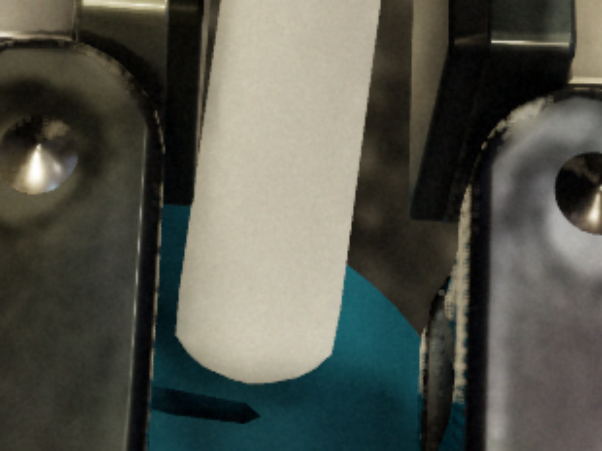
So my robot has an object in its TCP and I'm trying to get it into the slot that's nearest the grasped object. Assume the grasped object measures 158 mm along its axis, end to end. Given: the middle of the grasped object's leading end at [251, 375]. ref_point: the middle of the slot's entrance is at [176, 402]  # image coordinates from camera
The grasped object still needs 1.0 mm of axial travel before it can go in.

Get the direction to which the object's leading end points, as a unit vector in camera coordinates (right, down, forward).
[-0.08, 0.72, 0.69]
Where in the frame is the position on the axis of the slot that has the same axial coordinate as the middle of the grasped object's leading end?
[179, 393]
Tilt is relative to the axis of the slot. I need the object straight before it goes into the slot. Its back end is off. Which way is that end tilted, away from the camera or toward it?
Toward the camera.
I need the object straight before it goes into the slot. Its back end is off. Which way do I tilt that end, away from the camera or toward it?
Away from the camera.
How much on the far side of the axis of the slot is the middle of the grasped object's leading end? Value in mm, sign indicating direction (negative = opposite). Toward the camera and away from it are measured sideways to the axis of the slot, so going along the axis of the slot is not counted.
3.9
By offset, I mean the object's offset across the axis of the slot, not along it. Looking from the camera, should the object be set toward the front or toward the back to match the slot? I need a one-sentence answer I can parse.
It should be set toward the front.
